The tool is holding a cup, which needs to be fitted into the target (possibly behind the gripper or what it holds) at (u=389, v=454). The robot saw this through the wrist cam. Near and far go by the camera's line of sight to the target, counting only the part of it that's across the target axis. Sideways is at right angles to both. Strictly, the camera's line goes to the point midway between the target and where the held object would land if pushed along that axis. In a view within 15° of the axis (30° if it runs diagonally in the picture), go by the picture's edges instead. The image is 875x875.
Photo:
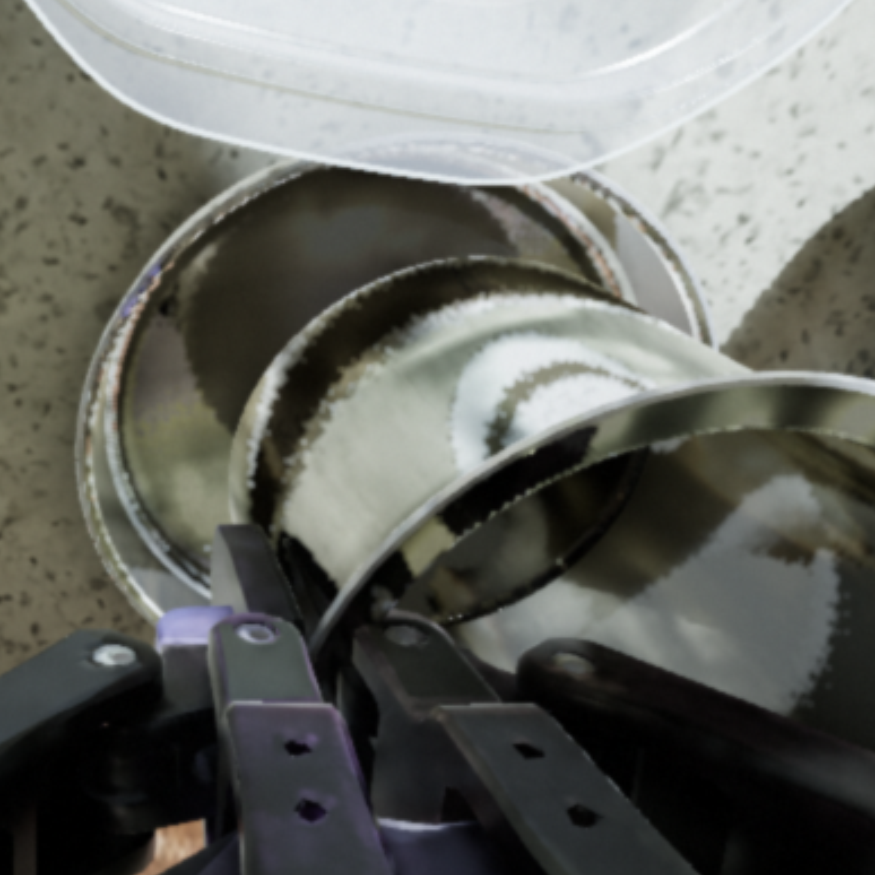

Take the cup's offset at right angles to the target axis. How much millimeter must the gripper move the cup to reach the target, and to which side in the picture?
8.0 mm to the left

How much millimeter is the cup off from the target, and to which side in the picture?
8.0 mm to the right

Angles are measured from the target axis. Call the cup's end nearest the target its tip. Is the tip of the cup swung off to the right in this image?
No.

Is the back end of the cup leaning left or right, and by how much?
Right, 3.0°

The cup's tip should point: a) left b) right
b

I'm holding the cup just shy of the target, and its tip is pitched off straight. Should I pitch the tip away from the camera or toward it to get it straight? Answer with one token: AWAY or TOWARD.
AWAY
